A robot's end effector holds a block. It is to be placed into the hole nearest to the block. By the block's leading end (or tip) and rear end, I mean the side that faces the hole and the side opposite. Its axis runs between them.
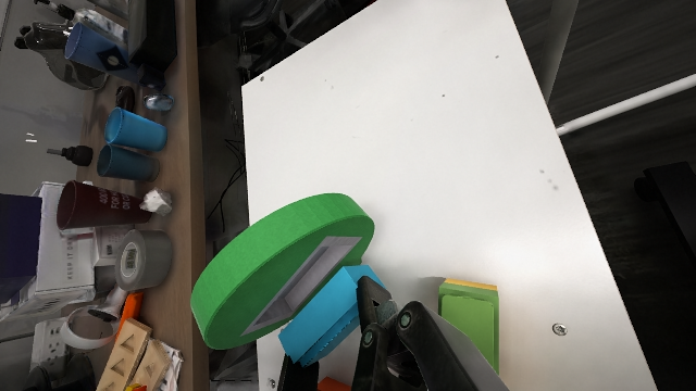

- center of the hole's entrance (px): [305, 283]
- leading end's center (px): [324, 298]
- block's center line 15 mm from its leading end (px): [337, 319]
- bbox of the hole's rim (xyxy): [252, 245, 352, 326]
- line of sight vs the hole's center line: 72°
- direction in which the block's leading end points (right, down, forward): [-0.57, -0.65, 0.51]
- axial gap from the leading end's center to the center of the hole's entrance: 14 mm
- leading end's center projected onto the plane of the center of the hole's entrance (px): [312, 281]
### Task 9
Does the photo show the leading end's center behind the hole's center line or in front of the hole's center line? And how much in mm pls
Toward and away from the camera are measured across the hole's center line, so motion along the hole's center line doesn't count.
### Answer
Hard to tell from this view: somewhere between 1 mm in front and 9 mm behind. A closer look or another angle would help.
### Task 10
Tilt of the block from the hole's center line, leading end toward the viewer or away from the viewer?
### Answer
away
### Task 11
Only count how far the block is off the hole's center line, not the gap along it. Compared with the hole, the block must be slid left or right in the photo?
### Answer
Left
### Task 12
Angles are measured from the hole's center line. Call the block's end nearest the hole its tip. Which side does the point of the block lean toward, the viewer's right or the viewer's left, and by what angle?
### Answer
The viewer's right, 3°
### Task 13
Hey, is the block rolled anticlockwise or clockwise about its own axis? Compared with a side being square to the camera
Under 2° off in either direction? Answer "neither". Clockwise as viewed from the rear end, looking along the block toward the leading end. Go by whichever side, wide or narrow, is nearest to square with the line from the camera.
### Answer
anticlockwise
